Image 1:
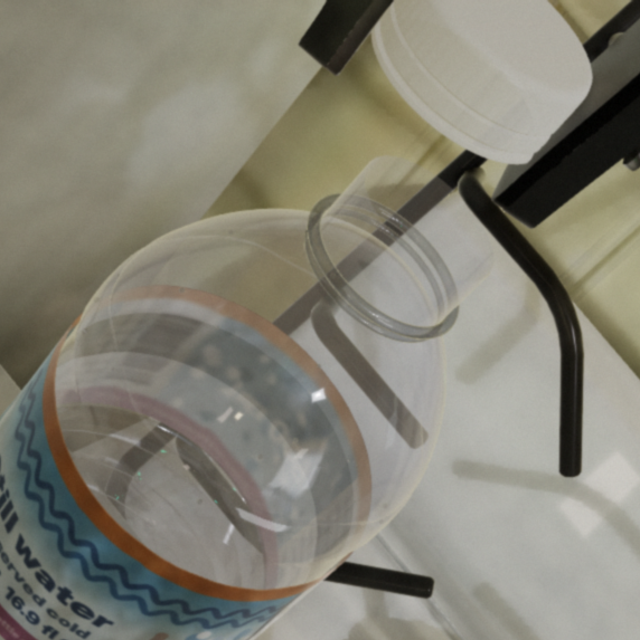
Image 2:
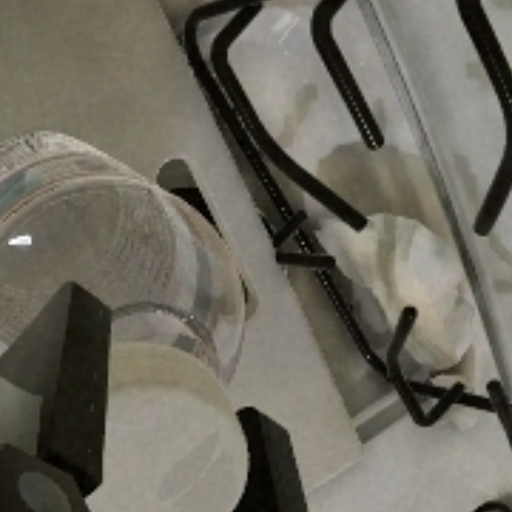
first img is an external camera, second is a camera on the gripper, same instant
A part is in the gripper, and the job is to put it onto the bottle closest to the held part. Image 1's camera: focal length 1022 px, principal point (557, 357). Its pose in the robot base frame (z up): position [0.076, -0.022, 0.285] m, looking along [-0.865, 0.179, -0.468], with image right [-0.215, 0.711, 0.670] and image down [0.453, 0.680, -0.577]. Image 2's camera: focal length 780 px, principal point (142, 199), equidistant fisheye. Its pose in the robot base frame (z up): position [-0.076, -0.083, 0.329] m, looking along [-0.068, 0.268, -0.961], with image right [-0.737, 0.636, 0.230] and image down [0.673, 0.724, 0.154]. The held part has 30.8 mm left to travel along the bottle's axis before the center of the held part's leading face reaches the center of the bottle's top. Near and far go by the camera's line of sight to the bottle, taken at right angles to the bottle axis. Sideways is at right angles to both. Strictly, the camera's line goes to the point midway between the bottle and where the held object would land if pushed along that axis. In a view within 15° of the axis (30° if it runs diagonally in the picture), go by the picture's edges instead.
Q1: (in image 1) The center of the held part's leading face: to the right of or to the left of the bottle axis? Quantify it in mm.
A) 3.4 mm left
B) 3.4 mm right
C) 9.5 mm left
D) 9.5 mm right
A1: C

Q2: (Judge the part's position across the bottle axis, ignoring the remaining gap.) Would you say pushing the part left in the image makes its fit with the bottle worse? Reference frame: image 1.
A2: Yes

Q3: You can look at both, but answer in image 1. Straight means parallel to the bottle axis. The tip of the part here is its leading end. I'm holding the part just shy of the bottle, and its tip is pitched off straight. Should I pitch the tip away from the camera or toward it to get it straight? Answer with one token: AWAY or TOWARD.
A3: TOWARD

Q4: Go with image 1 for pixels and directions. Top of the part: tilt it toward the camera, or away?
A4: Away

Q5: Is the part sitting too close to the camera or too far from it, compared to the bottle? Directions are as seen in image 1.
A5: Too close

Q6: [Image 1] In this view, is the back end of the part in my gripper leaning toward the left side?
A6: Yes

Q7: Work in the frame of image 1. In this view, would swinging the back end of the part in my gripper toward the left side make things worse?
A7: Yes
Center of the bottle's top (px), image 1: (389, 261)
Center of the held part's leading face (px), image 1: (462, 85)
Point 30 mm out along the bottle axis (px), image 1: (514, 131)
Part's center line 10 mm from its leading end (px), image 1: (504, 31)
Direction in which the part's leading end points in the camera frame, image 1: [-0.61, 0.56, 0.56]
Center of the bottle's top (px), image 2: (144, 379)
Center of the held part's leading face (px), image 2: (132, 434)
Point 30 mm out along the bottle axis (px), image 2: (191, 453)
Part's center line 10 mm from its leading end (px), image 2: (141, 469)
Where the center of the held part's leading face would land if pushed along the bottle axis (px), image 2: (94, 358)
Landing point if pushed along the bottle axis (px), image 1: (335, 227)
